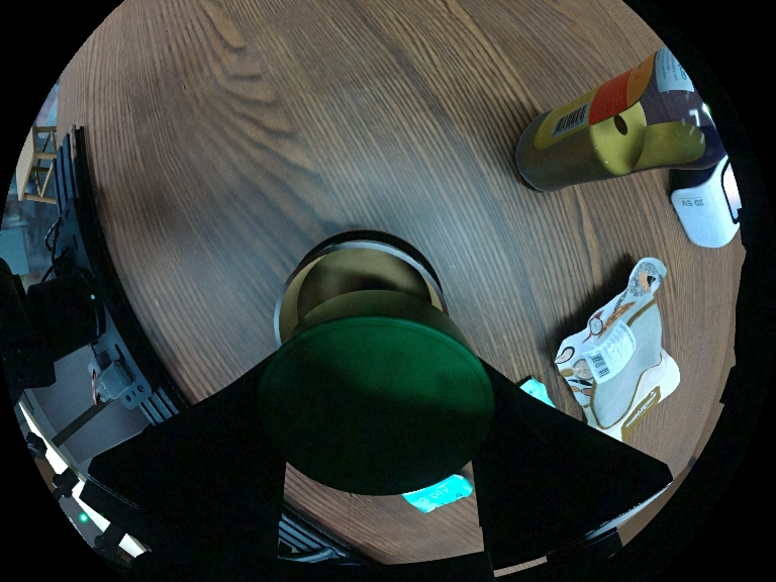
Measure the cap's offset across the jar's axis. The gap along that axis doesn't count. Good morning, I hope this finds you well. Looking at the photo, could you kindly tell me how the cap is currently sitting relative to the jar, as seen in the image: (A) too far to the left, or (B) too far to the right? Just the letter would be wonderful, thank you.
B

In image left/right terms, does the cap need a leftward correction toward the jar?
Yes

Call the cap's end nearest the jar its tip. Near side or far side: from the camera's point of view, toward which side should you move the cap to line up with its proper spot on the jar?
Near side

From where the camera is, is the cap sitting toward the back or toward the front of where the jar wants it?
back

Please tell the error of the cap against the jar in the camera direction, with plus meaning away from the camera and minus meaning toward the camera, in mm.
+17.7 mm
